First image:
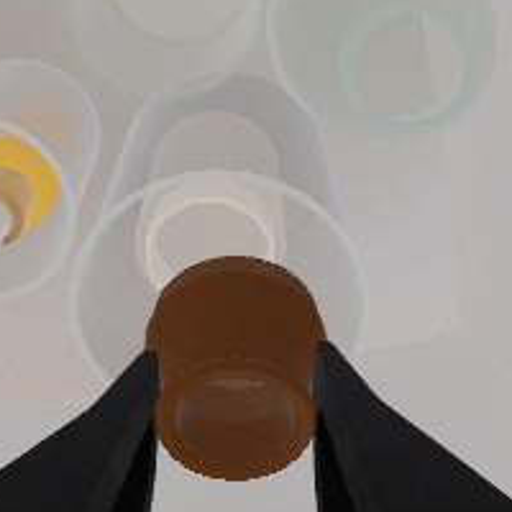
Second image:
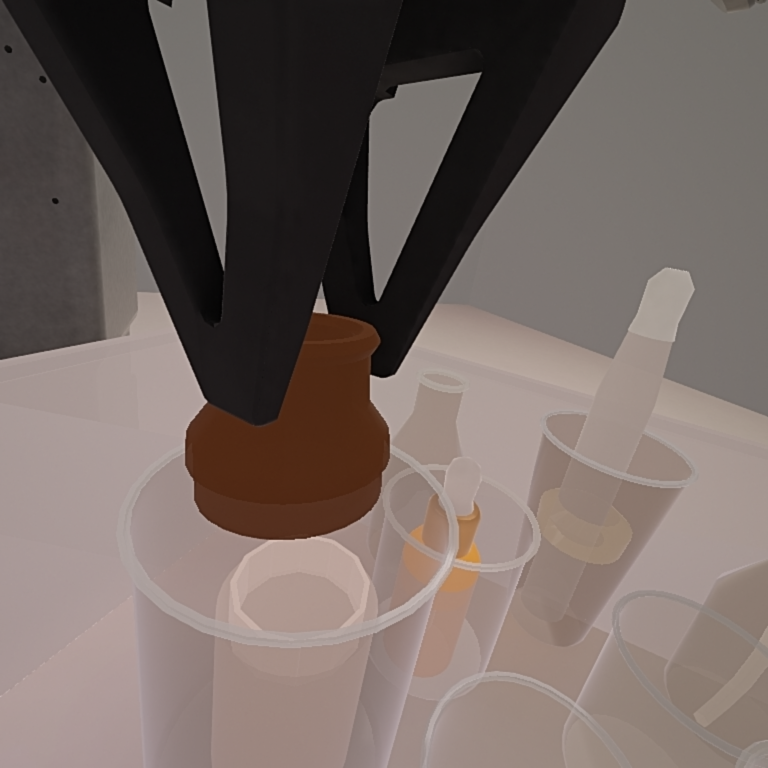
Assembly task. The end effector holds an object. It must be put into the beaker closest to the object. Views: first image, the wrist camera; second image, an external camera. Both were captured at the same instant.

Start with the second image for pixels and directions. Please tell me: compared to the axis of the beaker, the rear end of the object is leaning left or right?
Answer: Left
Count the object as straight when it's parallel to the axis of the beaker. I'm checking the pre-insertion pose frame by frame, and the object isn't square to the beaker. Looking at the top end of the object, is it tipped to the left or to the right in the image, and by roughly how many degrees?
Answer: To the left, about 5°
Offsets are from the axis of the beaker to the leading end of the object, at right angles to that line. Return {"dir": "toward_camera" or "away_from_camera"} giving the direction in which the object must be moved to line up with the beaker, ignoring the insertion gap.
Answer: {"dir": "away_from_camera"}
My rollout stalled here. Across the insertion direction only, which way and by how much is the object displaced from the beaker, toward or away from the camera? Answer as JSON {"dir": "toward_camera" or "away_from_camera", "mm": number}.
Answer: {"dir": "toward_camera", "mm": 3.0}
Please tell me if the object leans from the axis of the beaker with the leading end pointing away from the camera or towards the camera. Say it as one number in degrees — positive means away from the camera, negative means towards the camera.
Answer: -4
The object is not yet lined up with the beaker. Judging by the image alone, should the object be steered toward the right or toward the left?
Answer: Toward the right
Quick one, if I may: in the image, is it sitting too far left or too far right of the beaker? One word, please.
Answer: left
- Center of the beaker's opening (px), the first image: (218, 313)
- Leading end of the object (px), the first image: (235, 325)
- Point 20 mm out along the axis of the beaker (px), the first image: (216, 360)
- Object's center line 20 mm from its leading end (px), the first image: (235, 383)
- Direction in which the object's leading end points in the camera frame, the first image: [0.07, -0.66, 0.75]
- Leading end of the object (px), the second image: (291, 481)
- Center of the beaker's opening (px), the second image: (302, 494)
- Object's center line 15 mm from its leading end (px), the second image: (292, 416)
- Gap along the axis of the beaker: 5.6 mm
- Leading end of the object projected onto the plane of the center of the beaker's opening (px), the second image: (289, 502)
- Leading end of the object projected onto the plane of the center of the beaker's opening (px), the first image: (236, 313)
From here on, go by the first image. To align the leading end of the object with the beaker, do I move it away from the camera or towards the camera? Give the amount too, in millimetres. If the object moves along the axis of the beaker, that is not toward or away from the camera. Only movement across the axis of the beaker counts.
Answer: 0.3 mm away
